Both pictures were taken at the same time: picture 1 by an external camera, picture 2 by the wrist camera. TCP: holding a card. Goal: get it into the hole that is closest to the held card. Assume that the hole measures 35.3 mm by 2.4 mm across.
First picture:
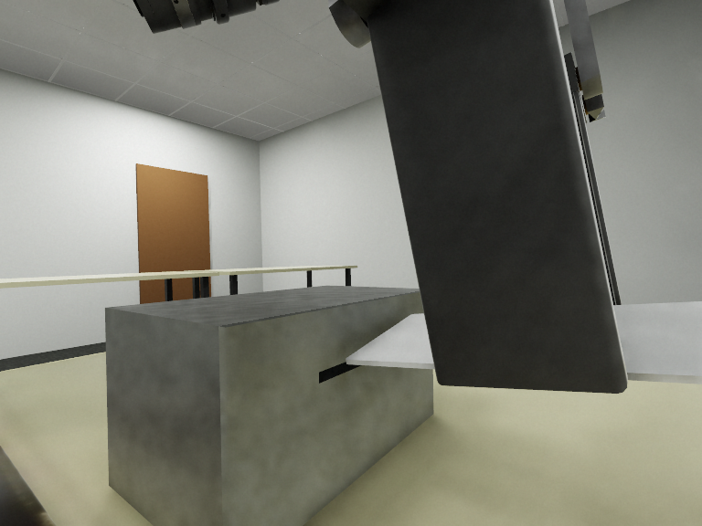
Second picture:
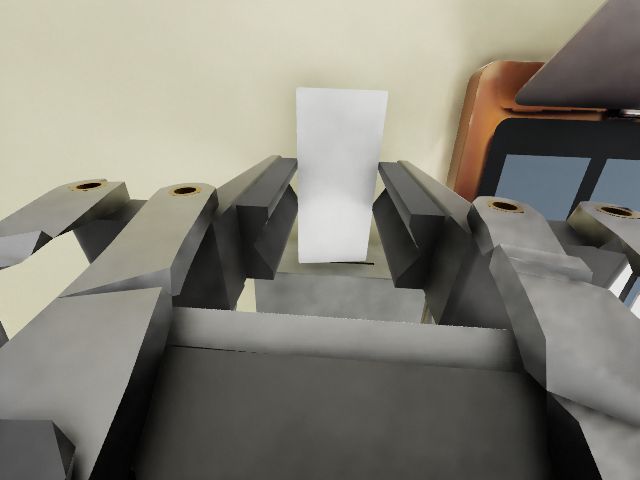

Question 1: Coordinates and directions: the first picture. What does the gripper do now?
Swing the card's rear end 6 degrees toward the bottom of the picture and 2 degrees further from the camera, pivoting on its leading end. Twist it 10 degrees clockwise, as seen from its rear end. Move the card 6.5 mm toward the bottom of the picture and 2.5 mm nearer to the camera. Then slide it straight in.
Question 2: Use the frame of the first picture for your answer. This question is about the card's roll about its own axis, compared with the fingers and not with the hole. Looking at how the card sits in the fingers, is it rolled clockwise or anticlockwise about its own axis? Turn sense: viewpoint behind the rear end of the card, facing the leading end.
Anticlockwise
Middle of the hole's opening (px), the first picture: (365, 359)
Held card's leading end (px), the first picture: (383, 335)
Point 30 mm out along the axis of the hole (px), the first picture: (486, 380)
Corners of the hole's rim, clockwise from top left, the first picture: (318, 372), (399, 341), (399, 349), (319, 383)
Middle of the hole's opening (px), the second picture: (340, 262)
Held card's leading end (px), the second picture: (332, 261)
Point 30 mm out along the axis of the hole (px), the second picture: (344, 206)
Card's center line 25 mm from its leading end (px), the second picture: (335, 215)
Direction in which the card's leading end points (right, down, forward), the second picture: [-0.03, 0.88, 0.46]
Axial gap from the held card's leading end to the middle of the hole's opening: 2.8 mm
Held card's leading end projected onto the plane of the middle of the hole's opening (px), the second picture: (332, 266)
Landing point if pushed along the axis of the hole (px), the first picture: (374, 334)
